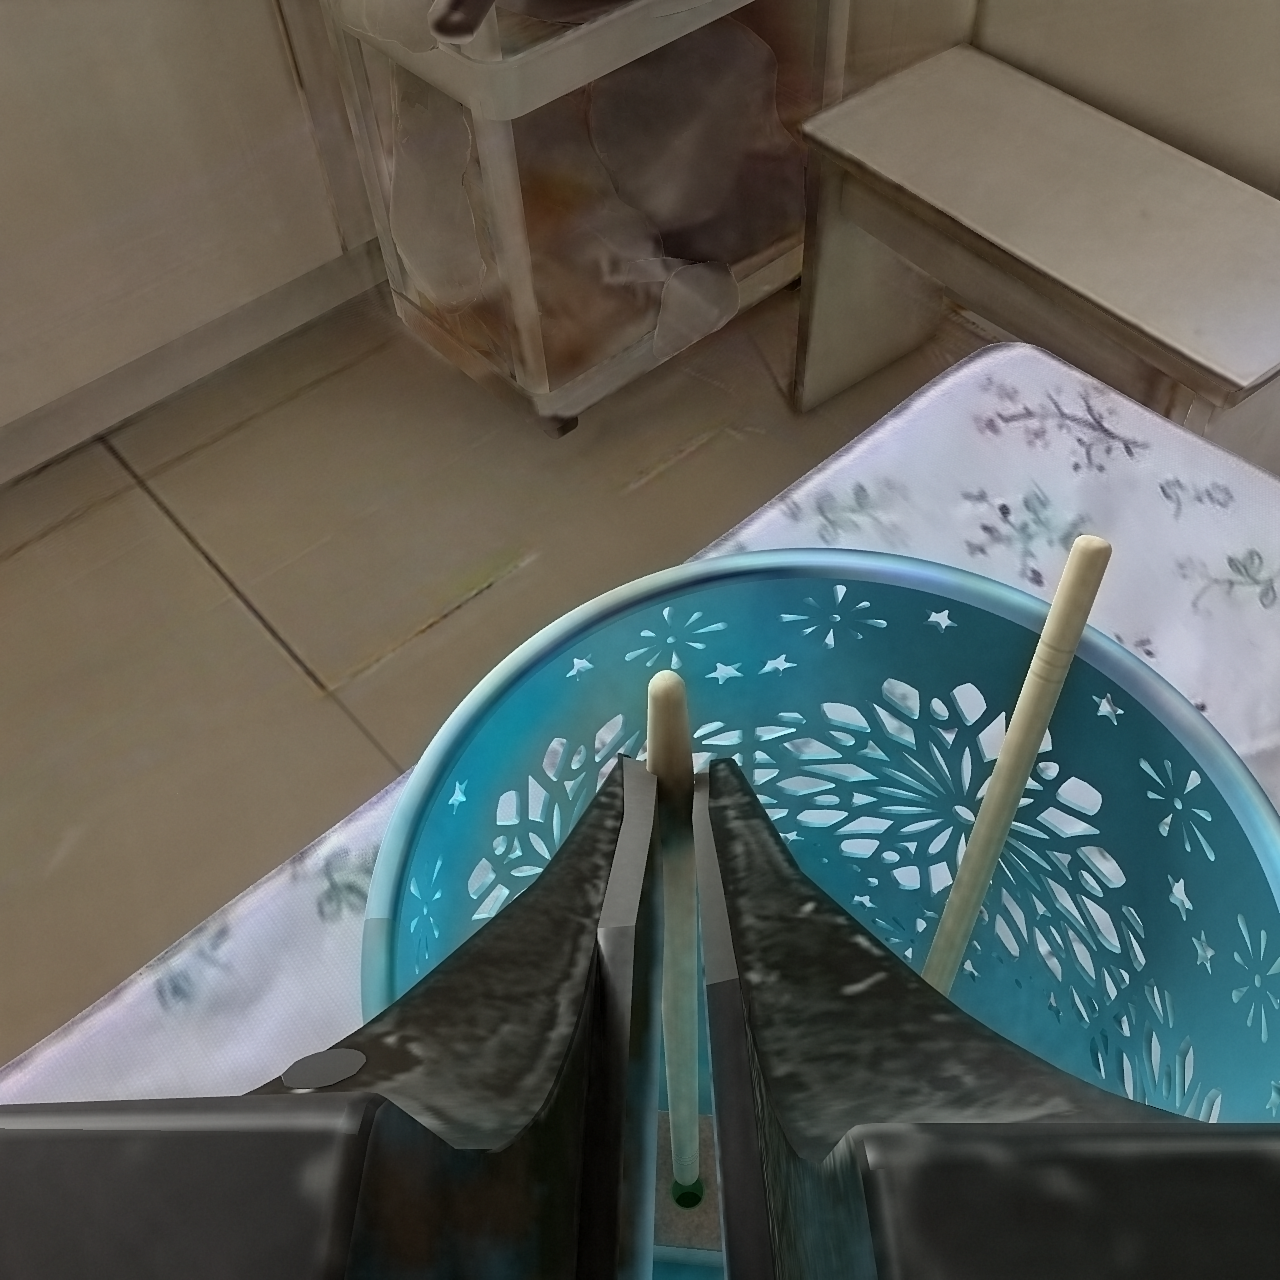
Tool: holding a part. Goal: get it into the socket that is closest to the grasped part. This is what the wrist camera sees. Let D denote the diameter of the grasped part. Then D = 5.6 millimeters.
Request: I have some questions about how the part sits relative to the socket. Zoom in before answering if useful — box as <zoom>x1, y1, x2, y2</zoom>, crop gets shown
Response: <zoom>640, 1120, 760, 1240</zoom>
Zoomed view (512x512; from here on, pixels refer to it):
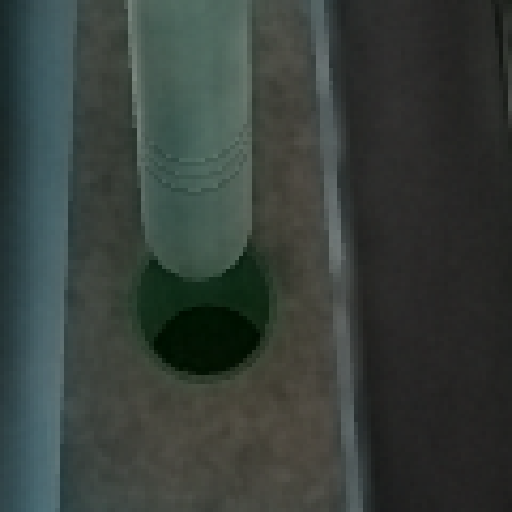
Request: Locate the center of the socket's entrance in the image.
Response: (203, 304)
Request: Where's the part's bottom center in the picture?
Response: (197, 227)
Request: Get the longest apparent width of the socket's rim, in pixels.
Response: 142
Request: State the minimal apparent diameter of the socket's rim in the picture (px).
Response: 132
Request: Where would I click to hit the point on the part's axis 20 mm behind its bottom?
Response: (193, 123)
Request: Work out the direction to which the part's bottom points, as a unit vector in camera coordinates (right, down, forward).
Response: [0.04, 0.60, 0.80]
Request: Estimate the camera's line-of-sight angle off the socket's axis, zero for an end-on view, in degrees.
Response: 13.1
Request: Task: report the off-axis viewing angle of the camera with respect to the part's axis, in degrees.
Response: 13.7
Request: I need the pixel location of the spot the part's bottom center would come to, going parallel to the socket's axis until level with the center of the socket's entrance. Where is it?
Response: (197, 234)
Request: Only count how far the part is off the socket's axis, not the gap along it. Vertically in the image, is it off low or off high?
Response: High
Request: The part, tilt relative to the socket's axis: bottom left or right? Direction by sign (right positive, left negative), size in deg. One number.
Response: -0.9
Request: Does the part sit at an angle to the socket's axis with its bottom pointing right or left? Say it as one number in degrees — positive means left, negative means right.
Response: +0.9
